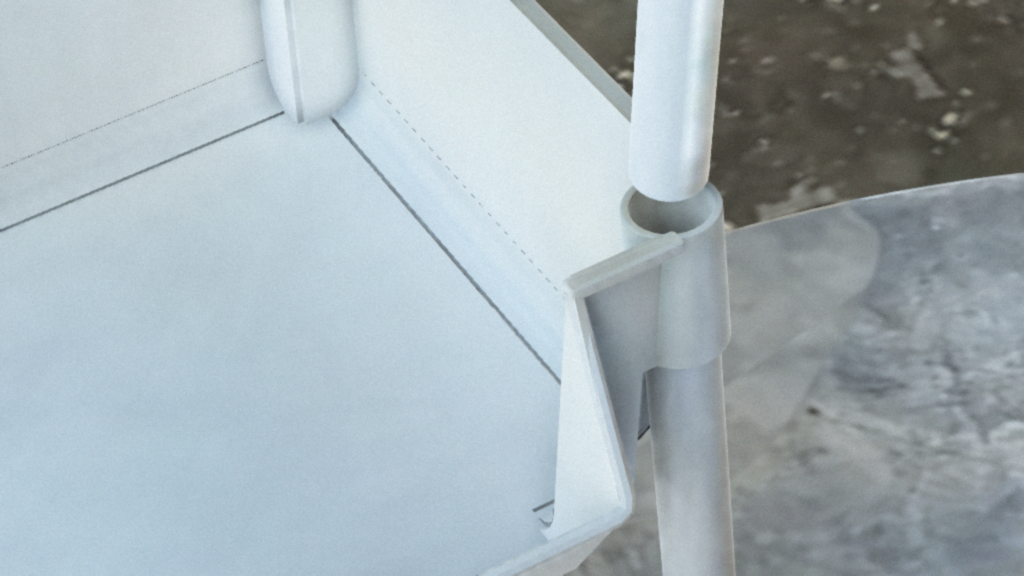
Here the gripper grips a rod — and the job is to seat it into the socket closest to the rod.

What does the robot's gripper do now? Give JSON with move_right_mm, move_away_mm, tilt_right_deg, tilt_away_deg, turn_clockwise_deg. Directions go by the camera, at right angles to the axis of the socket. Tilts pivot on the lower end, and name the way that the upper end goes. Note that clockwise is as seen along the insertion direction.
{"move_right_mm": 0.0, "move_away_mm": -4.6, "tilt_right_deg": -6, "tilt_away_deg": 6, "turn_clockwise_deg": 0}

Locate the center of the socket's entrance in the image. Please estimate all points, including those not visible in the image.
[671, 205]

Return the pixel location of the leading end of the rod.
[668, 173]

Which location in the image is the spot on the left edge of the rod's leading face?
[628, 173]

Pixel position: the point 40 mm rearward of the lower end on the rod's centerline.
[680, 9]

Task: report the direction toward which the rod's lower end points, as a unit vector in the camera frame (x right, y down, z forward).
[-0.01, 0.66, 0.75]

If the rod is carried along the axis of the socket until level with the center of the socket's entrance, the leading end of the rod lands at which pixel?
[669, 188]

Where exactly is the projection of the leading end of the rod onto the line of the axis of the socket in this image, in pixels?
[669, 190]
